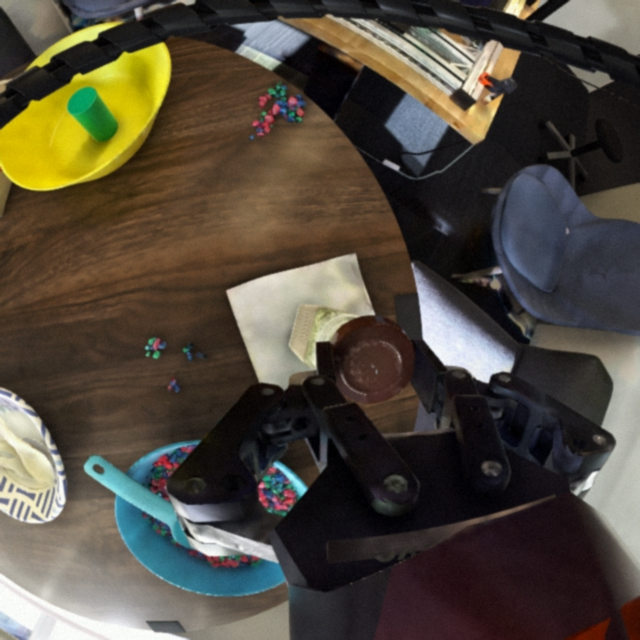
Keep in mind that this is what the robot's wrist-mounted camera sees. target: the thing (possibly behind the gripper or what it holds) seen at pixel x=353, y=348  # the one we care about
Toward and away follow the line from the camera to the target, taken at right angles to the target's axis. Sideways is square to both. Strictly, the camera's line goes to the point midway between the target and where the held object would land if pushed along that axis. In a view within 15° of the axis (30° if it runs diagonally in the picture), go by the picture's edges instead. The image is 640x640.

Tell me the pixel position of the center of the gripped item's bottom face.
(369,355)
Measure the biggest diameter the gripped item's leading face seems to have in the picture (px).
85
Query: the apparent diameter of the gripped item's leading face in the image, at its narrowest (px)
76
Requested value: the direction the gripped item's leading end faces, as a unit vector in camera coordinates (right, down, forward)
[-0.02, -0.33, 0.94]
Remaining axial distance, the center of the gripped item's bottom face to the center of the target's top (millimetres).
26 mm
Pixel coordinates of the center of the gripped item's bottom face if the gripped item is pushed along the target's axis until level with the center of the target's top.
(353,348)
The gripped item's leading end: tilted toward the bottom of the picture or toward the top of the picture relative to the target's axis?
up
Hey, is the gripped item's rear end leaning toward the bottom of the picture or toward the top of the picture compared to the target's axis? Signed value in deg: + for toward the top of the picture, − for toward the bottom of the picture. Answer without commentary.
-19
